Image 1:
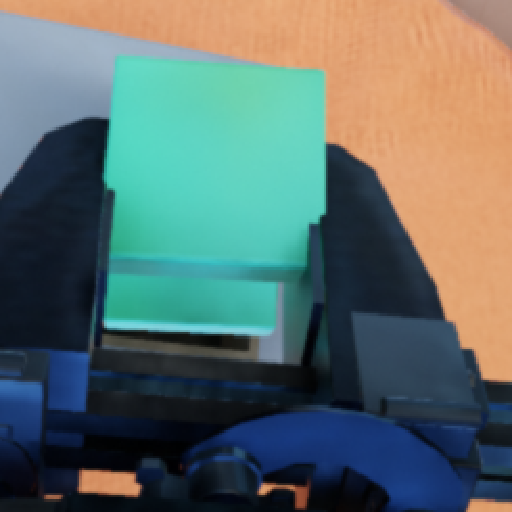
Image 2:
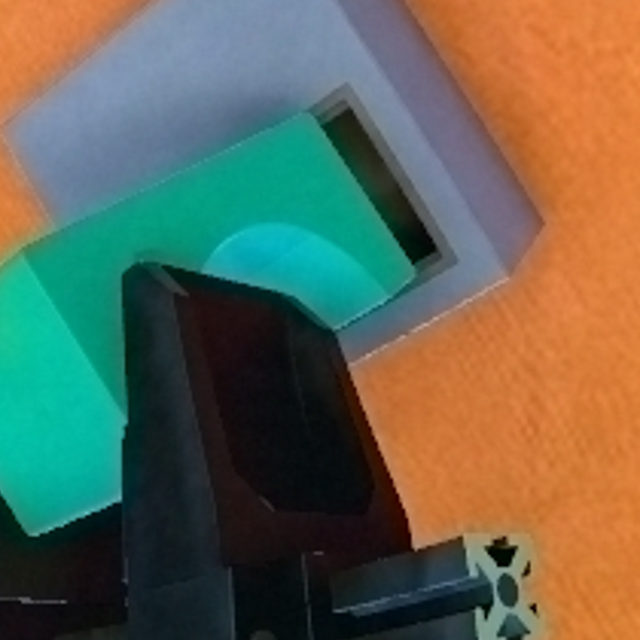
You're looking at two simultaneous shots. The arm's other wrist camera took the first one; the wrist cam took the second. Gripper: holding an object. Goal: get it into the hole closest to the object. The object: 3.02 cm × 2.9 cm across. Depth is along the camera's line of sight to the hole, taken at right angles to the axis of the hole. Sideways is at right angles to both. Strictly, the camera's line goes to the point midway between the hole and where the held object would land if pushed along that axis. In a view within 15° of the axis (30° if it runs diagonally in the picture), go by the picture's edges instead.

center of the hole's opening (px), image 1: [179, 265]
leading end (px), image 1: [191, 254]
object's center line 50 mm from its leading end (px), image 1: [211, 178]
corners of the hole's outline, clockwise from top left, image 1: [112, 180], [257, 203], [249, 352], [92, 333]
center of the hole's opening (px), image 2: [318, 225]
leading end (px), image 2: [297, 237]
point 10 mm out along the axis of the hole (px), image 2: [295, 239]
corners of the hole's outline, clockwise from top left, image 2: [201, 195], [344, 97], [444, 258], [291, 344]
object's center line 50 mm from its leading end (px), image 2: [79, 374]
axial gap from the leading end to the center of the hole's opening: 8.8 mm
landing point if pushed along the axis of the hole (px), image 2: [316, 225]
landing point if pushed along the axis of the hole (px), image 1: [179, 263]
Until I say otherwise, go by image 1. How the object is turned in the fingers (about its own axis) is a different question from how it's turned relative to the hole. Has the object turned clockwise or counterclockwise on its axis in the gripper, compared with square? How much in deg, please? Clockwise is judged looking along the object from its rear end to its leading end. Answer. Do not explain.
counterclockwise, 2°
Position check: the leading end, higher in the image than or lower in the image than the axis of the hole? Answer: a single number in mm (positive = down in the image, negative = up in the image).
-0.2
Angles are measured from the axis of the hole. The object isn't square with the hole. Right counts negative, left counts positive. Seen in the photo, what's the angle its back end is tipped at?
13°
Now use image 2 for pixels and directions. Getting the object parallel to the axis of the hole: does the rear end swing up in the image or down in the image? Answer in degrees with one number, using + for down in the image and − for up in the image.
-1
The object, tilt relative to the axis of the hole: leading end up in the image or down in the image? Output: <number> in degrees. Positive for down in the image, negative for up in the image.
-1
